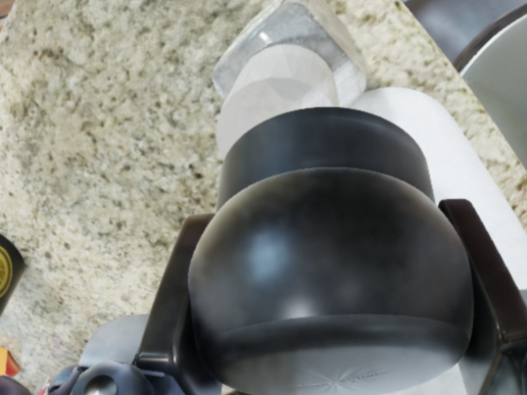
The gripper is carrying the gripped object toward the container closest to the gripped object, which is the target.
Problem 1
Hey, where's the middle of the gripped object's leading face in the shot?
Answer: (324, 189)

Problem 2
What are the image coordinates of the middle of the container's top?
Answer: (278, 138)

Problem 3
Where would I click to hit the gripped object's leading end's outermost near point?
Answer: (336, 105)

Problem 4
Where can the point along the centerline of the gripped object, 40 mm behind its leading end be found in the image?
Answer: (334, 364)

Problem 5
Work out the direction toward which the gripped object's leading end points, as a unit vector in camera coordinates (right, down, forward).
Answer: [-0.09, -0.76, 0.64]

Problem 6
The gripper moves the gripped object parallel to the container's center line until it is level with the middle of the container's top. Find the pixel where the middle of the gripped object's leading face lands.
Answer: (320, 115)

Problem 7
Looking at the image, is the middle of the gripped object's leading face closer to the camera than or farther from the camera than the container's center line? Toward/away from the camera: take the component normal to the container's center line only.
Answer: closer

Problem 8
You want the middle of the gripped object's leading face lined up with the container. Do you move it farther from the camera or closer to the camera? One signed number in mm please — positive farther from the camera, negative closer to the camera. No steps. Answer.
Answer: 9

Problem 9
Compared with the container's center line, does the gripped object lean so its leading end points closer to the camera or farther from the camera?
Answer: closer

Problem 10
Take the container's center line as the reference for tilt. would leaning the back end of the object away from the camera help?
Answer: no

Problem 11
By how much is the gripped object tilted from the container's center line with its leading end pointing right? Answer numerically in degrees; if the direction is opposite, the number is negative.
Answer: -1

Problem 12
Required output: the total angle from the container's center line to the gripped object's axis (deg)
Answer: 14 degrees
